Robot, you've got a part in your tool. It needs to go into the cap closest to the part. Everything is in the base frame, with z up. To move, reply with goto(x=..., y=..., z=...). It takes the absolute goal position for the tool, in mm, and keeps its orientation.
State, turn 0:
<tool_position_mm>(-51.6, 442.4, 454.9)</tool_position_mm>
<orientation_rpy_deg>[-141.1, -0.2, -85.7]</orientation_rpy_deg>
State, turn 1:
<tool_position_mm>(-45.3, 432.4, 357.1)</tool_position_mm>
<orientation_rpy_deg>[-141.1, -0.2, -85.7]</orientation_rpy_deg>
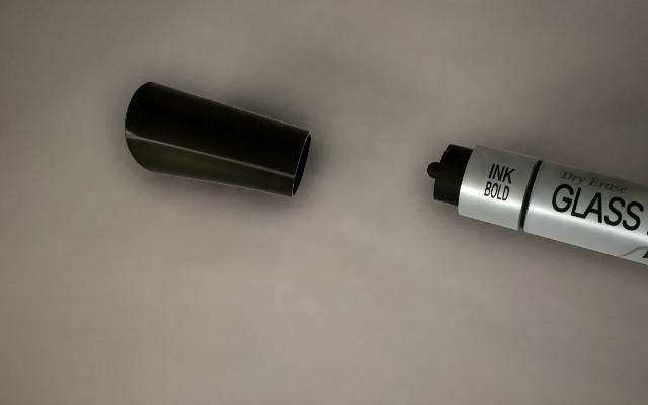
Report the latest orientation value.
[-141.1, -0.2, -85.7]
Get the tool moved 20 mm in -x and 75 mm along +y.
goto(x=-65.3, y=507.4, z=357.1)
